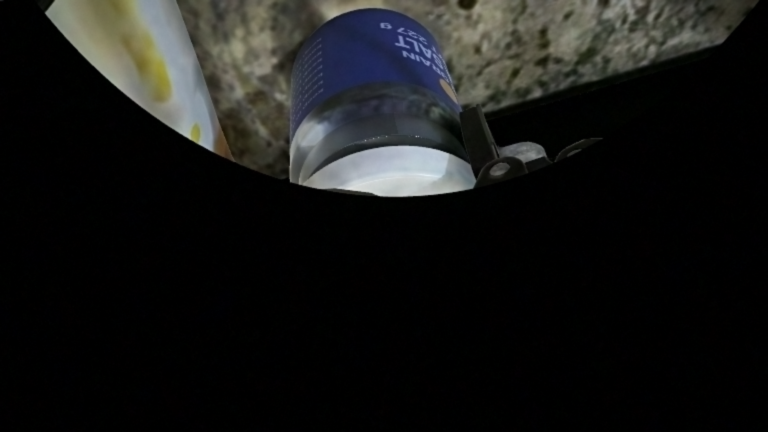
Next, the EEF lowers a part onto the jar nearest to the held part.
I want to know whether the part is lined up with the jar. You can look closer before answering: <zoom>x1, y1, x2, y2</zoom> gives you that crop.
<zoom>260, 40, 560, 340</zoom>
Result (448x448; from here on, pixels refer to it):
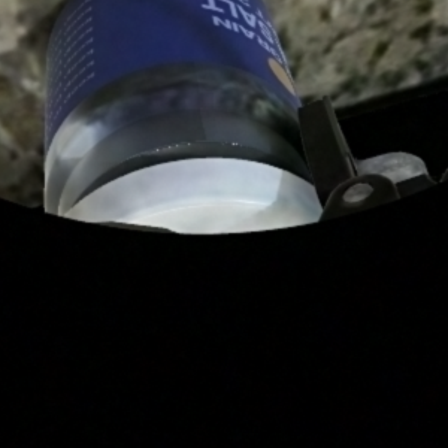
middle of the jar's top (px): (193, 253)
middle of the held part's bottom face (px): (196, 275)
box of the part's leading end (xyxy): [38, 156, 349, 366]
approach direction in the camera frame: [-0.11, -0.68, 0.72]
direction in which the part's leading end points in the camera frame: [-0.11, -0.73, 0.67]
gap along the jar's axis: 6.3 mm
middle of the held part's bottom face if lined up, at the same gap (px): (197, 273)
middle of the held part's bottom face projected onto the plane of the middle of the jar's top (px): (192, 255)
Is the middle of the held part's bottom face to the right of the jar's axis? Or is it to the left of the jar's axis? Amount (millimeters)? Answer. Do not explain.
0.4 mm left
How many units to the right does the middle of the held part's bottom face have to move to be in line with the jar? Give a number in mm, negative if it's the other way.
+0.4
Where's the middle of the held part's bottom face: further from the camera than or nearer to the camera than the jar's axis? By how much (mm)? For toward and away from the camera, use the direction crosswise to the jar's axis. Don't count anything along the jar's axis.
0.6 mm further
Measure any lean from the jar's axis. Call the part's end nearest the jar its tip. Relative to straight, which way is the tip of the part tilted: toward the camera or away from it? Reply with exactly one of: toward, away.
toward
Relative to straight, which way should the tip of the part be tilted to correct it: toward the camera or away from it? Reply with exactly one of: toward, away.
away
